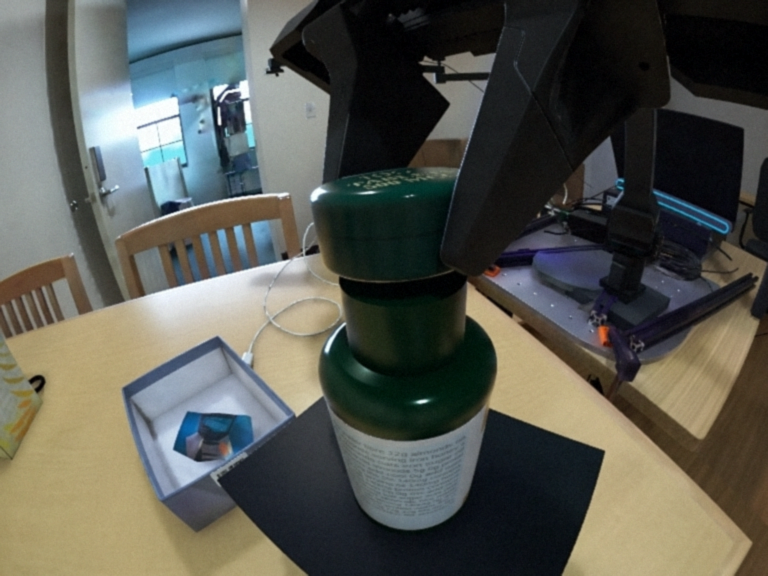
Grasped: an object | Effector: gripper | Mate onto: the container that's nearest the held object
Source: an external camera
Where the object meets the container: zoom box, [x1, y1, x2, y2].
[280, 110, 560, 390]
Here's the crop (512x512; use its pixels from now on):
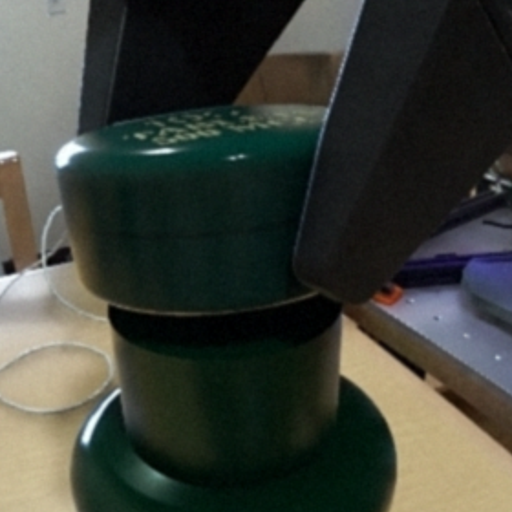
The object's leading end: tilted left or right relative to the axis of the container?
right
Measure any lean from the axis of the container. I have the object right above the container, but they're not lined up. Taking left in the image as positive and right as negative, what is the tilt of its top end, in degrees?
2°
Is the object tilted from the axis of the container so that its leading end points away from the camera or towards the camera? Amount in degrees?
towards, 3°
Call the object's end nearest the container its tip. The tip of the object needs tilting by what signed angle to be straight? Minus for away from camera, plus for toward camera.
-3°
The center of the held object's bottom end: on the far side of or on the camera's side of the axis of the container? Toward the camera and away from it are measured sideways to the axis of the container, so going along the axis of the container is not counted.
far side
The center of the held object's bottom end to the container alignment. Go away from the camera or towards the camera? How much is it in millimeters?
towards, 4.8 mm
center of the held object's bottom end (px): (222, 254)
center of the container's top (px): (224, 297)
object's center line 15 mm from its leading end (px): (211, 145)
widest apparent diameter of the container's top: 236 px
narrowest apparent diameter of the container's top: 107 px
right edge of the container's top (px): (342, 291)
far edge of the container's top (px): (222, 252)
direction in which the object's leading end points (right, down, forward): [0.12, 0.90, 0.43]
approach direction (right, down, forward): [0.07, 0.87, 0.48]
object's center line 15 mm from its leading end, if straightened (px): (216, 145)
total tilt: 4°
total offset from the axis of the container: 4.8 mm
